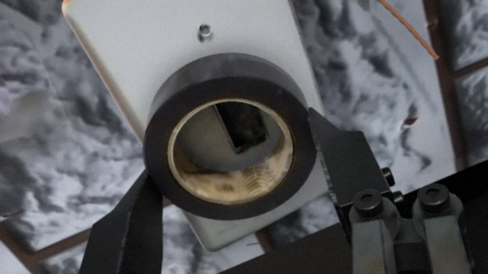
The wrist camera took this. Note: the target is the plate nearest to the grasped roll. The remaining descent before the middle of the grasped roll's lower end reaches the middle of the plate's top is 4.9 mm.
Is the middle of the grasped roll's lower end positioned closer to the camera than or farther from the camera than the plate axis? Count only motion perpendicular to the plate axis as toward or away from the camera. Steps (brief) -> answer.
Leading end at (228, 127), plate at (229, 110)
Gap along the axis ≈ 4.9 mm
Pushed straight on, it lands at (227, 120)
Its miss has a component of 9.2 px farther from the camera
Scale that way ≈ 2.41 px/mm
Offset = 9.2 / 2.41 = 3.8 mm
Answer: Farther
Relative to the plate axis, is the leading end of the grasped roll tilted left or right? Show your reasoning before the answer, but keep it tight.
Leading end at (228, 127)
10 mm back along its center line: (229, 142)
If it were straight, that would be at (233, 140)
The difference has a component of 3.5 px left
At about 2.93 px/mm, that's 3.5 / 2.93 = 1.2 mm
Its rear end leans asin(1.2 / 10) = 7° that way, so its leading end points right
Answer: Right
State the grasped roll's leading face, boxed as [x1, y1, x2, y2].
[148, 51, 309, 190]
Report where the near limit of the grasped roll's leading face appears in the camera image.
(206, 54)
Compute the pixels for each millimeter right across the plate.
2.8
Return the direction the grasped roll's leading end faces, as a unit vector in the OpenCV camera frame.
[-0.05, -0.53, 0.84]
